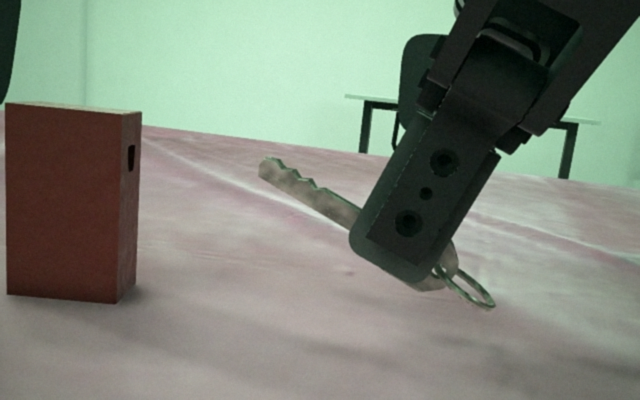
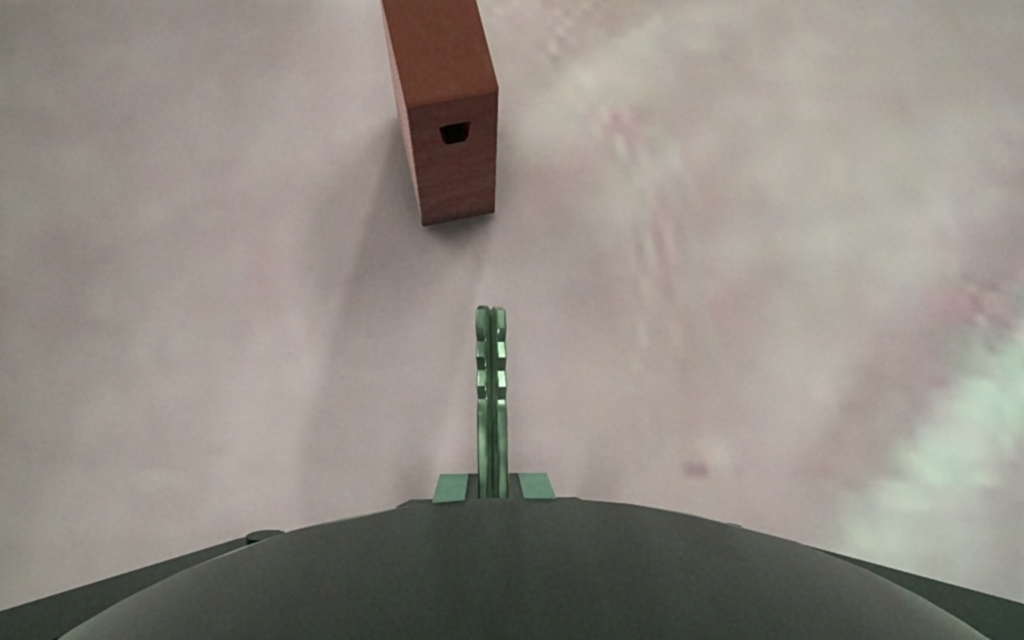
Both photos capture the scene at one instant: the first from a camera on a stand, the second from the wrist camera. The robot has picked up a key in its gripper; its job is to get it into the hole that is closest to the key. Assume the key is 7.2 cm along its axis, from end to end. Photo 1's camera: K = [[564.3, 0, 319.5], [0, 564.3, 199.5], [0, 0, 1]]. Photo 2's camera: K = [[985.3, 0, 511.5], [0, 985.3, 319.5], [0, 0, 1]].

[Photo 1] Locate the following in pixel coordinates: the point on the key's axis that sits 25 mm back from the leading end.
x=341, y=211

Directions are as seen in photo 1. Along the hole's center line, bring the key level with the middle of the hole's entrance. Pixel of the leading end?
x=130, y=151

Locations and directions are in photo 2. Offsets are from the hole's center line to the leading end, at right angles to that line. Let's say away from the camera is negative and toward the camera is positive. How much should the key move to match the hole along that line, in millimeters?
-2.1 mm

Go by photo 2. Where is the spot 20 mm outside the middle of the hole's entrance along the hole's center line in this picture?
x=478, y=230

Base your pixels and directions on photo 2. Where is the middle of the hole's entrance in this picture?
x=455, y=133

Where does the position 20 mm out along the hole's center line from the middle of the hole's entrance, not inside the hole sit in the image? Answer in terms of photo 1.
x=205, y=165

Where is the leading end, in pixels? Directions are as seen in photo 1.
x=261, y=164

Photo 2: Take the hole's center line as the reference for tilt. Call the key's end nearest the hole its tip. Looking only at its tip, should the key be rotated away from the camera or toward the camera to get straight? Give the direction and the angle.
Away from the camera, 23°

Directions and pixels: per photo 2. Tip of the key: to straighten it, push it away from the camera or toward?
Away

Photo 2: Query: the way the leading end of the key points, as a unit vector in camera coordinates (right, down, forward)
[-0.01, -1.00, -0.08]

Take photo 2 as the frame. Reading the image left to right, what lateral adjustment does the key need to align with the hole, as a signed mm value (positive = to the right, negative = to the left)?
+1.0 mm

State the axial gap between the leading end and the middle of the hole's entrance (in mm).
34.9

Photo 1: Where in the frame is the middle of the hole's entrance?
x=131, y=158

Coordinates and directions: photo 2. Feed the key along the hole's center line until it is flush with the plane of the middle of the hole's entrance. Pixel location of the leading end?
x=448, y=129

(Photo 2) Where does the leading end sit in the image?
x=490, y=305

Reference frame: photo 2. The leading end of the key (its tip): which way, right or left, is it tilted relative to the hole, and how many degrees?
Right, 13°
